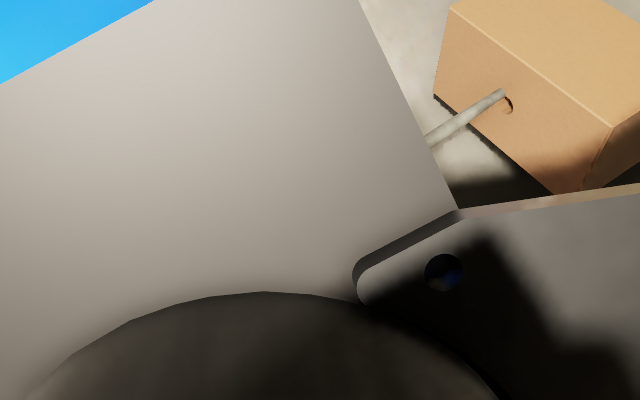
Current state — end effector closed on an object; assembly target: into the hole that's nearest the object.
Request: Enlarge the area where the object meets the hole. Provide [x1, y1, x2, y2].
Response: [420, 40, 530, 150]
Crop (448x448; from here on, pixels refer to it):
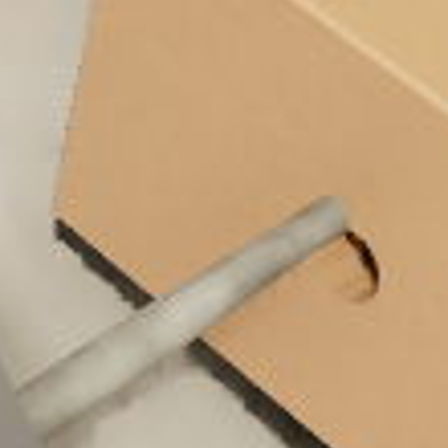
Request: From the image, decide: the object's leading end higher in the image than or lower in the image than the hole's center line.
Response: higher
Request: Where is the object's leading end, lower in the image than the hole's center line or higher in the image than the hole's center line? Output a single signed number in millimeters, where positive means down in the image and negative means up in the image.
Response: -4
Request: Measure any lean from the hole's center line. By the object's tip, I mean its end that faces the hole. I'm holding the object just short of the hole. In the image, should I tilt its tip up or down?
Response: Down
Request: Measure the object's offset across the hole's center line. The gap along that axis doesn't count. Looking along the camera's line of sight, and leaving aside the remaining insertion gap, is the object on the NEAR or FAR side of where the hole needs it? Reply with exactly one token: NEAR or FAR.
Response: NEAR
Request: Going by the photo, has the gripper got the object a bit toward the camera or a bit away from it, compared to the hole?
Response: A bit toward the camera, 3 mm.
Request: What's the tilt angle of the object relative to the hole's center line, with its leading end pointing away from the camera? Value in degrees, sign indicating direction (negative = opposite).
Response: -2
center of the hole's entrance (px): (348, 266)
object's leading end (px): (333, 213)
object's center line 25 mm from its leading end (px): (80, 382)
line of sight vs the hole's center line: 51°
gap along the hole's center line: 1 mm
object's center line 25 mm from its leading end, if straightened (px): (74, 356)
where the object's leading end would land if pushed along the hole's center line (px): (343, 208)
